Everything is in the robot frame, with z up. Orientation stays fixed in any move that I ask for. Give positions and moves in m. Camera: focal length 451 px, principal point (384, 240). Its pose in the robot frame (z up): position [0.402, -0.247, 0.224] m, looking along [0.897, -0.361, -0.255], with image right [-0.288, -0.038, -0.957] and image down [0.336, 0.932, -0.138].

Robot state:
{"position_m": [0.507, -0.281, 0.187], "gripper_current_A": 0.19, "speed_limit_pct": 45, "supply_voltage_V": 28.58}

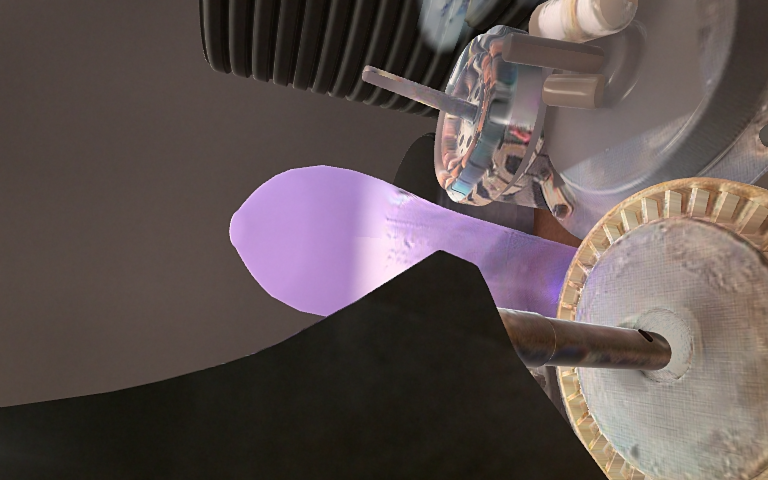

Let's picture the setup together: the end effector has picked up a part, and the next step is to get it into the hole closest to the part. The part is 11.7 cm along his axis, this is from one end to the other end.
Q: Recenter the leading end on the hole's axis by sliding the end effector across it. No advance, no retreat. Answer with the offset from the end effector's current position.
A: [0.001, -0.003, 0.000]
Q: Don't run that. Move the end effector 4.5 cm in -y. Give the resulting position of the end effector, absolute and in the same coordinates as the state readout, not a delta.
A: [0.507, -0.326, 0.187]
